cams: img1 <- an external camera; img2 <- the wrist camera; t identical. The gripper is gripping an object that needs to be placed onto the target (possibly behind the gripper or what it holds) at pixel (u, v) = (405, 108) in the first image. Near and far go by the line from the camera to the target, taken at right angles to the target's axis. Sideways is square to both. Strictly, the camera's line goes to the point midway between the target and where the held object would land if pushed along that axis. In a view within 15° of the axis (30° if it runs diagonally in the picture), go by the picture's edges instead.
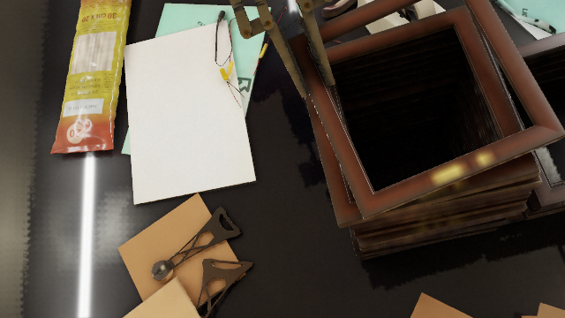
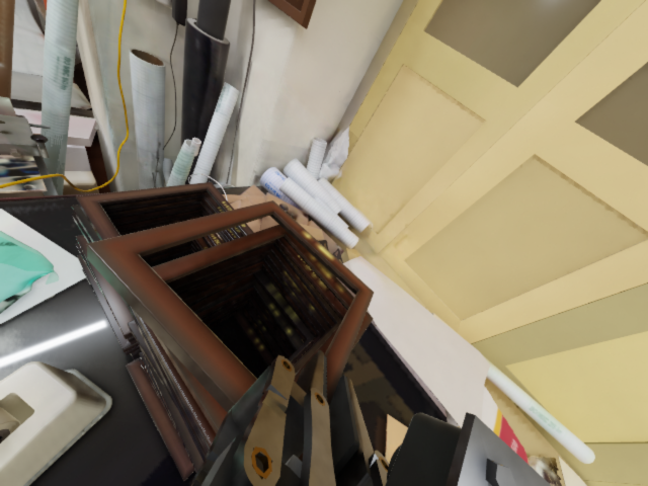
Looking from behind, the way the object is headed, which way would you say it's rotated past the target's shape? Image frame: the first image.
Counterclockwise.
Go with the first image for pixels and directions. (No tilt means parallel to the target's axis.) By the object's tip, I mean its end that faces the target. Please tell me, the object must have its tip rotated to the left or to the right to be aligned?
To the right.
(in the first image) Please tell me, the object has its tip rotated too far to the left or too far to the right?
Too far to the left.
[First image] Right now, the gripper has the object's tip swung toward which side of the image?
Left
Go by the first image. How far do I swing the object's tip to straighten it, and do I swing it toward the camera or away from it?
8°, toward the camera
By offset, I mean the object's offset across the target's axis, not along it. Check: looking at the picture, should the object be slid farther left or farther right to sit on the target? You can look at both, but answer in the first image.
Farther left
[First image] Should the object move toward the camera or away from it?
toward
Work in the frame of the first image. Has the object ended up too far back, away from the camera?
Yes
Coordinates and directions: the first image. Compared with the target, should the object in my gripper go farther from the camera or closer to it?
It should go closer to the camera.
